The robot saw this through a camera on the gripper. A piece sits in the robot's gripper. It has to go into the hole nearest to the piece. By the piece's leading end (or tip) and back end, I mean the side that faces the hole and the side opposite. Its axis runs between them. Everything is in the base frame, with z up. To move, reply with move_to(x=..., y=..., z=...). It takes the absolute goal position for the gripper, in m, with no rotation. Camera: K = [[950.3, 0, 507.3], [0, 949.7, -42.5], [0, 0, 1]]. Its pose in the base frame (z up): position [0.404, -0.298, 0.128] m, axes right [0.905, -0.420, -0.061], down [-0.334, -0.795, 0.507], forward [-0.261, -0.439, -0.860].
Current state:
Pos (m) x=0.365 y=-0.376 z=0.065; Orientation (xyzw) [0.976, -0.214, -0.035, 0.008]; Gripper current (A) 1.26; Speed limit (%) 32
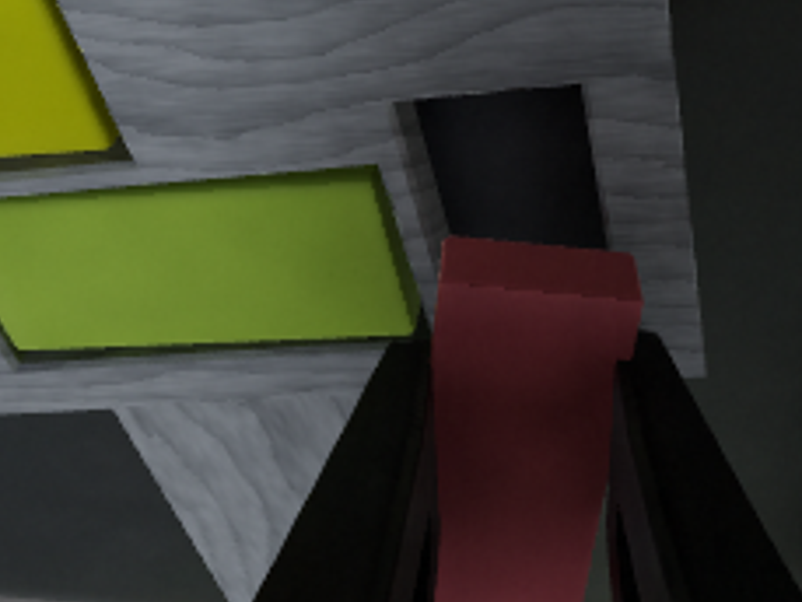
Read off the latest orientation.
[0.976, -0.214, -0.035, 0.008]
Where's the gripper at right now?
x=0.365 y=-0.376 z=0.065
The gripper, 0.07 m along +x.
move_to(x=0.435, y=-0.376, z=0.065)
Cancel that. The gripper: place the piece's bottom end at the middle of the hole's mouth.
move_to(x=0.366, y=-0.372, z=0.045)
